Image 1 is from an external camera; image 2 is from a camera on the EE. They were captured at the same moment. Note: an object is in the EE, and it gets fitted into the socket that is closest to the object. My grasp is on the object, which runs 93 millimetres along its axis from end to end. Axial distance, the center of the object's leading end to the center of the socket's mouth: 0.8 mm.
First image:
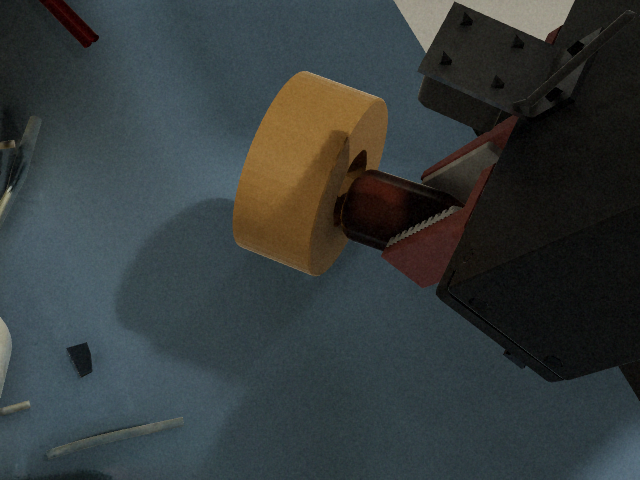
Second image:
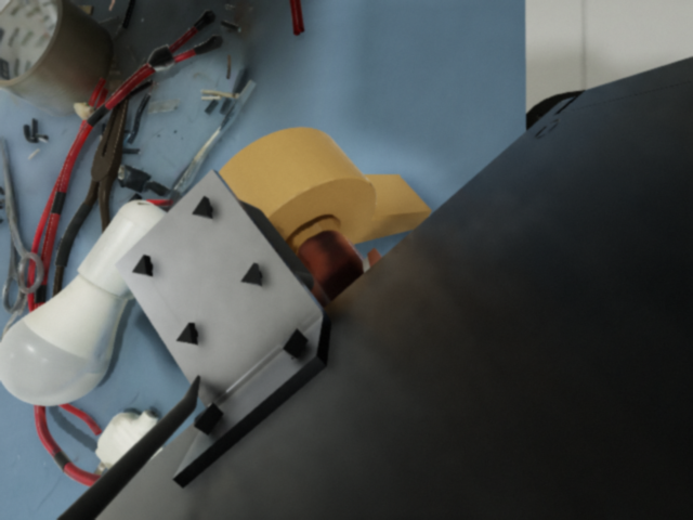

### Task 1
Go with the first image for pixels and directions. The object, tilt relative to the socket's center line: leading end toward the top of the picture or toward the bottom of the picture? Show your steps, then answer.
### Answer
Leading end at (350, 200)
20 mm back along its center line: (403, 218)
If it were straight, that would be at (403, 221)
The difference has a component of 2.5 px toward the top of the picture
At about 2.9 px/mm, that's 2.5 / 2.9 = 0.9 mm
Its back end leans asin(0.9 / 20) = 3° that way, so its leading end points toward the bottom of the picture
=> Down
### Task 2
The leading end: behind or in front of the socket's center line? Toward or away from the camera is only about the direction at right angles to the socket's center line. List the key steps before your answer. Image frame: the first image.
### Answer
The first image: leading end at (350, 200), socket at (350, 188)
The second image: leading end at (315, 247), socket at (311, 240)
Let g be the gap along the axis, d the offset away from the first image's camera, and s the offset downward in the first image
s ≈ 3.9 mm
In the first image it looks 1.7 mm out along the axis: 0.97 g + 0.23 d = 1.7
In the second image it looks -0.3 mm across the axis (right is positive): 0.69 d - 0.73 s = -0.3
Solving: g = 0.9 mm, d = 3.7 mm
=> Behind
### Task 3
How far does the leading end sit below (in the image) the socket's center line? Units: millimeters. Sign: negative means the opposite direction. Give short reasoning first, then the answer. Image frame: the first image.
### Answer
Leading end at (350, 200), socket at (350, 188)
Gap along the axis ≈ 0.8 mm
Pushed straight in, it lands at (348, 200)
Its miss has a component of 11.3 px toward the bottom of the picture
Scale that way ≈ 2.88 px/mm
Offset = 11.3 / 2.88 = 3.9 mm
=> 3.9
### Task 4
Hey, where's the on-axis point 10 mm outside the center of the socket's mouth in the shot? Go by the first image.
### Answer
(376, 198)
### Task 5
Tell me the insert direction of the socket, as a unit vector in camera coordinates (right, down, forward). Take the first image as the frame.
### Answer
[-0.90, -0.36, 0.23]
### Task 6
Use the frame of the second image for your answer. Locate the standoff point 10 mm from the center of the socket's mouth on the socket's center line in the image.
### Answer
(324, 258)
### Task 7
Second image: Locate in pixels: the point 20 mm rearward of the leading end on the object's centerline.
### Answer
(340, 282)
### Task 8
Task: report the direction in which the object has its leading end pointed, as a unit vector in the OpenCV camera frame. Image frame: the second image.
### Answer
[-0.53, -0.71, 0.46]
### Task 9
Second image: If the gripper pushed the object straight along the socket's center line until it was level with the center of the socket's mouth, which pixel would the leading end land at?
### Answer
(314, 245)
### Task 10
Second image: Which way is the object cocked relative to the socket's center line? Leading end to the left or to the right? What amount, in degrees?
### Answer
Right, 1°
